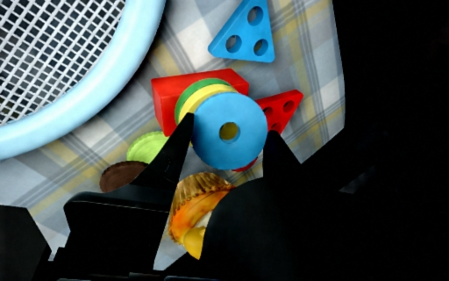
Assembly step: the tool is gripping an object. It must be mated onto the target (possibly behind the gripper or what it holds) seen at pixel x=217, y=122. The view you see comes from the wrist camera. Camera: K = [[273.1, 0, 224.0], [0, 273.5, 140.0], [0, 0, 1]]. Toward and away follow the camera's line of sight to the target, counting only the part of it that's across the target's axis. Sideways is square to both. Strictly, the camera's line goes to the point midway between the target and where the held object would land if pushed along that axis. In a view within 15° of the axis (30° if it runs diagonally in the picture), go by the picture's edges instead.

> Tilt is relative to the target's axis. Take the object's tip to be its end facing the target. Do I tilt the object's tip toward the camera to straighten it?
Yes.
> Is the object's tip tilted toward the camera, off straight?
No.
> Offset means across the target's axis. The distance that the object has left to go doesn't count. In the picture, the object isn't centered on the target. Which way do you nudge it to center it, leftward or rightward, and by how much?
Leftward, 2.3 mm
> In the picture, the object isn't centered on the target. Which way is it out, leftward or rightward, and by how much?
Rightward, 2.3 mm
